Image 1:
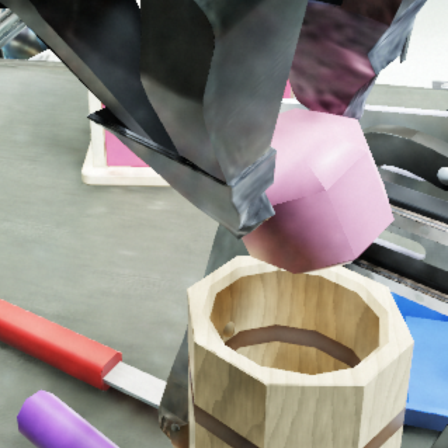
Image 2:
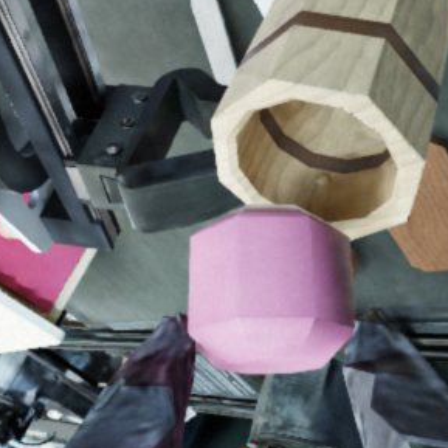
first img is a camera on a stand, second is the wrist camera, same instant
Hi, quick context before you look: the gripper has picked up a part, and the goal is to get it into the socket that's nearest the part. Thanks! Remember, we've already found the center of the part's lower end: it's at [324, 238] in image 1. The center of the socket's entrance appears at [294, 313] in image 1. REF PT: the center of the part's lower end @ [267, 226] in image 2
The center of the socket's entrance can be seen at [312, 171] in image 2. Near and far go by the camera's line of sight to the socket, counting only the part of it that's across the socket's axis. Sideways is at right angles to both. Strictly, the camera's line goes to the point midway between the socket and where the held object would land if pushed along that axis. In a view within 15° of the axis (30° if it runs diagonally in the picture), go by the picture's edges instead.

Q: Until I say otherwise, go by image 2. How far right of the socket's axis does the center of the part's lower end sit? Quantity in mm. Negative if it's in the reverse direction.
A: -4.3
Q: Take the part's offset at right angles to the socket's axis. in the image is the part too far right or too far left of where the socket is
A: too far left
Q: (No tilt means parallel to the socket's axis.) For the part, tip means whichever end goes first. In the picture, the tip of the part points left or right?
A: left
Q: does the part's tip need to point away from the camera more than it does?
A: yes
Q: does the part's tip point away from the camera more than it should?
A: no
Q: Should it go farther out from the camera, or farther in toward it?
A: Farther out from the camera, 2.7 mm.
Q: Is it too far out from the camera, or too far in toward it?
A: Too far in toward the camera, 2.7 mm.
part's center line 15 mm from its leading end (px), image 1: [298, 179]
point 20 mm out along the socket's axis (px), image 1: [298, 232]
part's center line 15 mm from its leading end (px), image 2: [270, 306]
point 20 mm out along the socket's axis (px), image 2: [284, 249]
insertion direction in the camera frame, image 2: [0.30, -0.79, 0.53]
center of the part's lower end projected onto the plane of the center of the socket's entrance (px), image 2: [295, 155]
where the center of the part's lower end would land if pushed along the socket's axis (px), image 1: [319, 313]
